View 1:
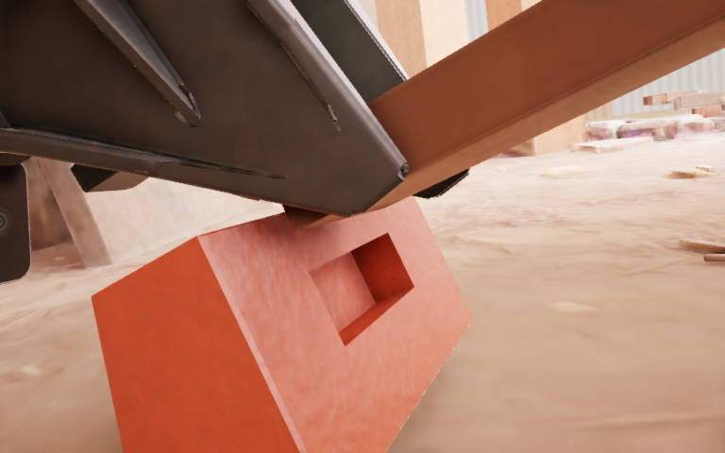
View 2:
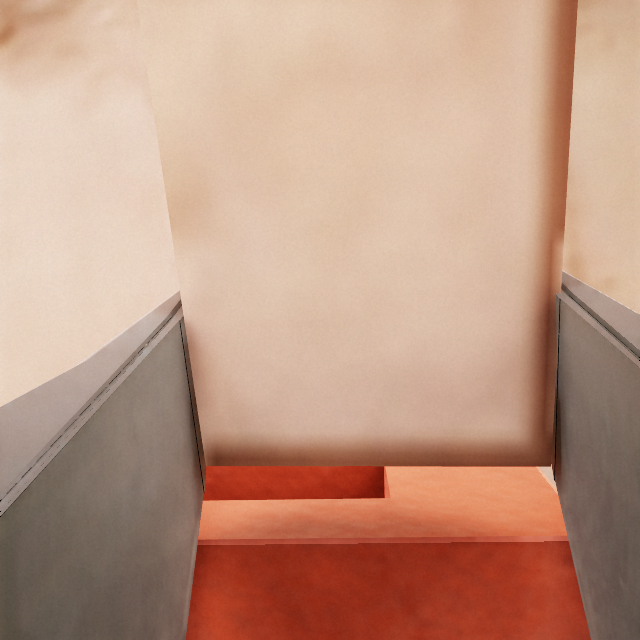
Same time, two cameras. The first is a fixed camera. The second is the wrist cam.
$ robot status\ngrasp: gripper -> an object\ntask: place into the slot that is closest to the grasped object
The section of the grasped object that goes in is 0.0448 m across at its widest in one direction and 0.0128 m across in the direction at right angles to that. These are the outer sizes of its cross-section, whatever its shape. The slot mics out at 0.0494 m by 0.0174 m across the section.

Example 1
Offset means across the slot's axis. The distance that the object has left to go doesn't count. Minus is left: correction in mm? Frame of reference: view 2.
-20 mm

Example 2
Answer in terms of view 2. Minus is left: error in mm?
20 mm

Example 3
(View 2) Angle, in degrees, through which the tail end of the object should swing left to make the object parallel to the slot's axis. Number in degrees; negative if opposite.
-1

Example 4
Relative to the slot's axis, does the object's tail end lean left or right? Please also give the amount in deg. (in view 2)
Left, 1°

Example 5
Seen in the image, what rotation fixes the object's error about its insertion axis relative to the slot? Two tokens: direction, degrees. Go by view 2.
anticlockwise 2

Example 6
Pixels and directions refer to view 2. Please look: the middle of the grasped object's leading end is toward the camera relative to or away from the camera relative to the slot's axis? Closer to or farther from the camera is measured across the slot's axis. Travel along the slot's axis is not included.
Toward

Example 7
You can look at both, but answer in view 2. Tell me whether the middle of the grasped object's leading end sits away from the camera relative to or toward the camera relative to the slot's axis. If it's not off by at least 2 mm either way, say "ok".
Toward

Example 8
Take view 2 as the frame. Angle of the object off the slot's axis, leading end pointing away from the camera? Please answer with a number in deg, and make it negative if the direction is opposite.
-1

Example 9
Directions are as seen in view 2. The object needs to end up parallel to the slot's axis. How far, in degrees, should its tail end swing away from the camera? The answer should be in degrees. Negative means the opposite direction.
-1

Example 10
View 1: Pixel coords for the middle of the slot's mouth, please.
x=369, y=280

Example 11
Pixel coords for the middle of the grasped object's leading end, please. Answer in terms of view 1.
x=332, y=190

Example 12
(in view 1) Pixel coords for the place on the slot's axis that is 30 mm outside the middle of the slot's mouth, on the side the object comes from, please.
x=478, y=231

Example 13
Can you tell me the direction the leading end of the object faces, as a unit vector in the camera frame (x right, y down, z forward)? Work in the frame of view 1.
[-0.83, 0.39, 0.39]

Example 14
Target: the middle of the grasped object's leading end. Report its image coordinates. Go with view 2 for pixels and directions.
x=375, y=454

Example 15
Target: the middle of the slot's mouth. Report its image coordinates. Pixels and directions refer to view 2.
x=241, y=479

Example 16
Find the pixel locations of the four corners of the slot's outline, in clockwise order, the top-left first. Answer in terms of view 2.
x=114, y=463, x=384, y=459, x=390, y=498, x=78, y=502

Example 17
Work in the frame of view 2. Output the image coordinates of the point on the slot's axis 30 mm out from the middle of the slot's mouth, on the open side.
x=233, y=303

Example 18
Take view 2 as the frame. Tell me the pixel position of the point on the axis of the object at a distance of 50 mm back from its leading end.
x=360, y=69

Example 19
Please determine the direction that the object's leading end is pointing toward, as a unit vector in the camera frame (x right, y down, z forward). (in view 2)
[0.05, 0.99, 0.12]

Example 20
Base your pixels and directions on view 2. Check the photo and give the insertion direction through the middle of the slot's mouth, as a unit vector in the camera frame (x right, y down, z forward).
[0.03, 0.99, 0.14]

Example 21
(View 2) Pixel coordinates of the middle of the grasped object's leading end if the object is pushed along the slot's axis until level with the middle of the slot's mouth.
x=376, y=536

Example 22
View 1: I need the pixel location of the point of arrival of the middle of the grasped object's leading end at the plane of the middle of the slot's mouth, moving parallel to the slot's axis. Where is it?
x=288, y=214
